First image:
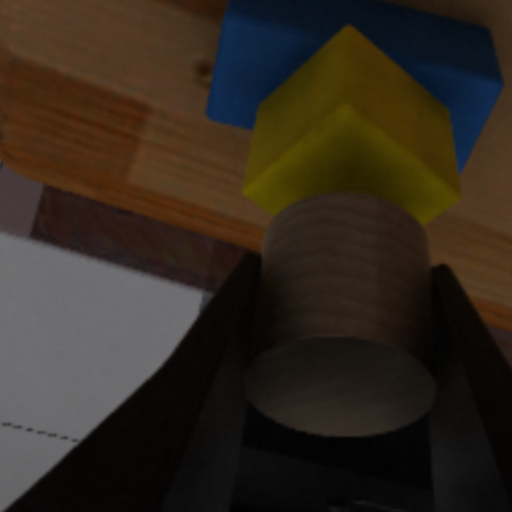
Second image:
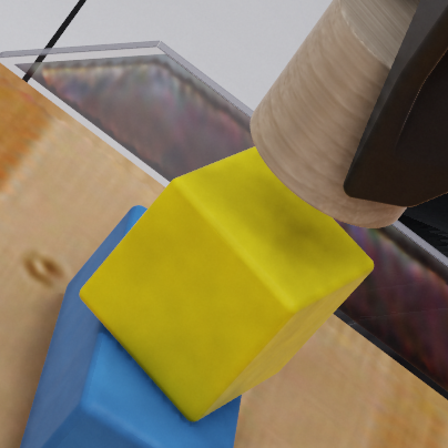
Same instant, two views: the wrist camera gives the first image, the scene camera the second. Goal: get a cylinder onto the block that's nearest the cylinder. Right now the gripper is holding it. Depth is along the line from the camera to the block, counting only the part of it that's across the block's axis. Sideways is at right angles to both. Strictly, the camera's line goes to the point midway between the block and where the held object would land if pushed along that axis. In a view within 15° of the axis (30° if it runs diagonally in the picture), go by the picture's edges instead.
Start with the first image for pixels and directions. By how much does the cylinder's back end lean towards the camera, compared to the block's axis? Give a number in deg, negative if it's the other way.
-4
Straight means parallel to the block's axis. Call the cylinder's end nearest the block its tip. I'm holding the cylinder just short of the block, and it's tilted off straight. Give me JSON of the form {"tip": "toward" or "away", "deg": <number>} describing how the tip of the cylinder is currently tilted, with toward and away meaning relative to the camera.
{"tip": "toward", "deg": 4}
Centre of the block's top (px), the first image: [351, 198]
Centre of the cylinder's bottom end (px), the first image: [346, 248]
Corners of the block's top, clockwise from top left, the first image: [237, 195], [345, 104], [465, 200], [356, 275]
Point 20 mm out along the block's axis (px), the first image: [349, 273]
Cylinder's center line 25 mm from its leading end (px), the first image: [340, 369]
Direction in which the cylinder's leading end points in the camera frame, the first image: [0.05, -0.69, 0.72]
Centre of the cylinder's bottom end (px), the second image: [325, 164]
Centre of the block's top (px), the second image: [279, 221]
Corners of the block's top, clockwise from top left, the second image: [172, 175], [263, 139], [380, 264], [296, 310]
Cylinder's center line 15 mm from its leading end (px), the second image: [373, 101]
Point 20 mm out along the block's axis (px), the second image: [347, 143]
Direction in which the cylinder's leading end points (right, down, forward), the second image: [-0.49, 0.74, 0.47]
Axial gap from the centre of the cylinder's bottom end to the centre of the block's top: 14 mm
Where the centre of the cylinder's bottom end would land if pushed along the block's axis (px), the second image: [278, 218]
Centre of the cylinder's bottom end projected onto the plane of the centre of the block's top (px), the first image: [347, 197]
